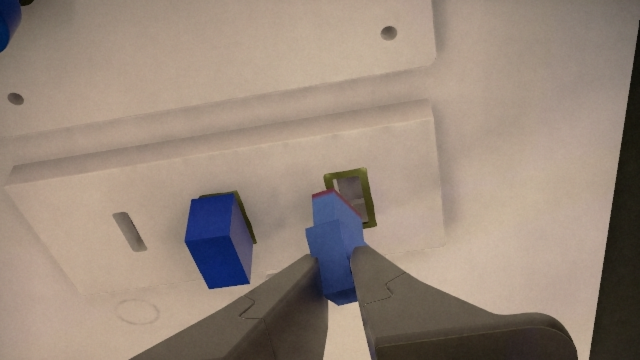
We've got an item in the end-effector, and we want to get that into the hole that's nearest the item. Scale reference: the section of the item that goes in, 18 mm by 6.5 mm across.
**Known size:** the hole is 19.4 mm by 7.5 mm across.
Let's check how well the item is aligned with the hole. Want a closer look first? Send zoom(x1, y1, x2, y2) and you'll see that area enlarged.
zoom(250, 90, 480, 320)
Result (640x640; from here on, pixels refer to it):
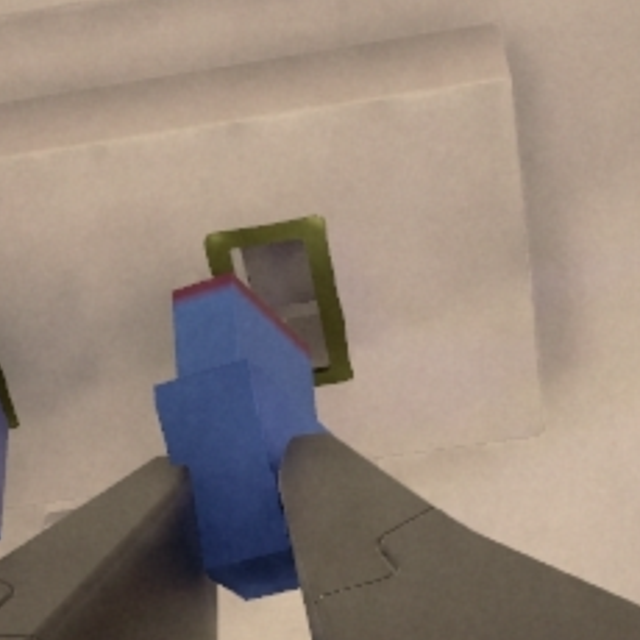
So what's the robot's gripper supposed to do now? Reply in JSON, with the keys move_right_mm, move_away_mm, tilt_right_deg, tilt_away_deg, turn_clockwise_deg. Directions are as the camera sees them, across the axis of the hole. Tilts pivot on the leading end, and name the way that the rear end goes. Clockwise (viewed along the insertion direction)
{"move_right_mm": 3.9, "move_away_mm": 4.3, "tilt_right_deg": -2, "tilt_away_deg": -16, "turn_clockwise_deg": 17}
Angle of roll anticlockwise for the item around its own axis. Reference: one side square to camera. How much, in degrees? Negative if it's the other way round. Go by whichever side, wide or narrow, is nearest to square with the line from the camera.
23
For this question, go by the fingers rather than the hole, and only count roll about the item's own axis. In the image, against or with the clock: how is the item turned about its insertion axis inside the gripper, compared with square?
against the clock
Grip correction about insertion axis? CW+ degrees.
+16°
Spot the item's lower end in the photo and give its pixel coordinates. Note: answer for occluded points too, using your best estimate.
x=242, y=320
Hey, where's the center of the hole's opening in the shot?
x=281, y=312
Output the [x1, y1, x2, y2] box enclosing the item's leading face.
[170, 271, 310, 364]
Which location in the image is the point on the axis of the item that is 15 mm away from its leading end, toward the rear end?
x=256, y=462
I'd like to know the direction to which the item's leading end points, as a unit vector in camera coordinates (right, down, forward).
[-0.07, -0.86, 0.51]
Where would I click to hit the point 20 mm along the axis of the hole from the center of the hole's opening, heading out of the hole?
x=292, y=466
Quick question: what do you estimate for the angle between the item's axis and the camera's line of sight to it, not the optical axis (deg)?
62°
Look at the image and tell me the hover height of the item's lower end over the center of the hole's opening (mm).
5 mm
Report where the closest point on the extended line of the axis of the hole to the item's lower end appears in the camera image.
x=284, y=348
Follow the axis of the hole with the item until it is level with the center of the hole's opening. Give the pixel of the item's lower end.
x=240, y=283
